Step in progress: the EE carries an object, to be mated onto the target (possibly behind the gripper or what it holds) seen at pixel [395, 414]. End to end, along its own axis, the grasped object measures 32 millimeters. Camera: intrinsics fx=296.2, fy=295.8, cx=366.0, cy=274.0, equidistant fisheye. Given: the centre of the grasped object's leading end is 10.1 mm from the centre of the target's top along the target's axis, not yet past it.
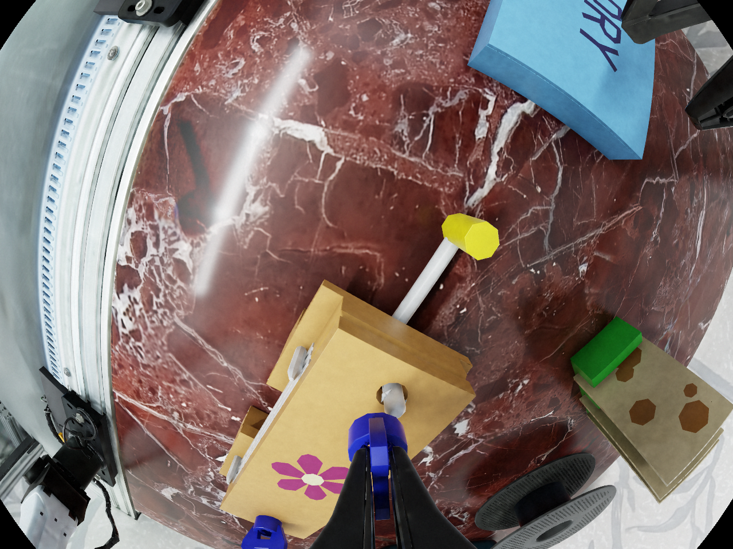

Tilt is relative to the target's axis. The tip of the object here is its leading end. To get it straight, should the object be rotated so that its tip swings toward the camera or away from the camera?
Toward the camera

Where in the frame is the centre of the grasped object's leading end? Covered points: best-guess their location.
[376, 432]

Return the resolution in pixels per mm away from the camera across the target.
1.7

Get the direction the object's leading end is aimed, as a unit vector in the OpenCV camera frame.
[-0.02, -0.18, 0.98]

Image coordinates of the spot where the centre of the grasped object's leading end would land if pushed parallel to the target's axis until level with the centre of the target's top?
[375, 415]
